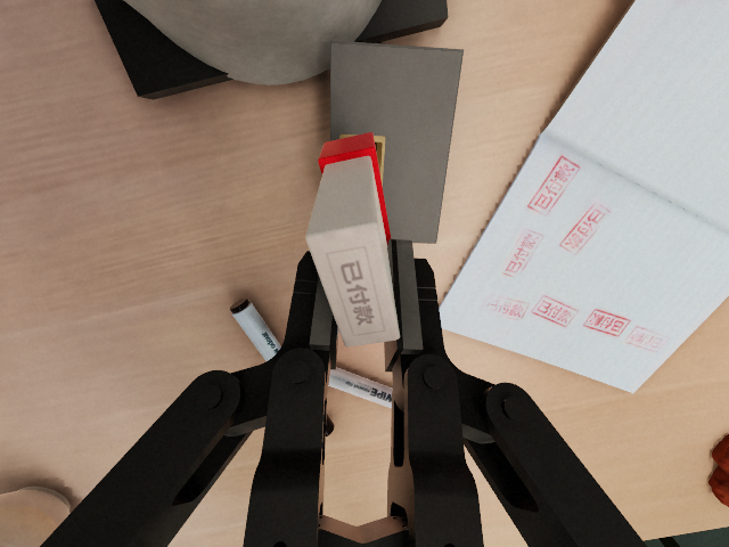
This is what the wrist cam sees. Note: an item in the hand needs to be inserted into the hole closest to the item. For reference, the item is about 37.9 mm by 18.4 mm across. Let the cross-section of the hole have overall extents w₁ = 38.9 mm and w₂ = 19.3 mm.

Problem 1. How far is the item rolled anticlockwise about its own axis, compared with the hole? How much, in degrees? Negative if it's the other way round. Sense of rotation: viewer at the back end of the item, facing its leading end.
14
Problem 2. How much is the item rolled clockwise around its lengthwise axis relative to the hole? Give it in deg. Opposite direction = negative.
-14
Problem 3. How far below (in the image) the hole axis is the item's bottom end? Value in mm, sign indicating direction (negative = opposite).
-2.8
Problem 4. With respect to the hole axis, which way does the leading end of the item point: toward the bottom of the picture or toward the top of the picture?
Up
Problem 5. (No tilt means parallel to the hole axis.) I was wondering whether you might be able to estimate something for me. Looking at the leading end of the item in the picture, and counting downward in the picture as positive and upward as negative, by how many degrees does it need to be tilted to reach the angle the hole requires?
+14°
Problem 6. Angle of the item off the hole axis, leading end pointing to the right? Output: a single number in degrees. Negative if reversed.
2
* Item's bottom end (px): (358, 186)
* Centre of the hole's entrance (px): (360, 182)
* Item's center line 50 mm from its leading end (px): (358, 256)
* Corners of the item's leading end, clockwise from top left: (323, 142), (372, 131), (388, 224), (347, 231)
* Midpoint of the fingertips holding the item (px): (365, 270)
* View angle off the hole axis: 7°
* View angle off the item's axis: 21°
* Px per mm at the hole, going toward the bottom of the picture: 2.0
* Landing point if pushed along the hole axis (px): (356, 177)
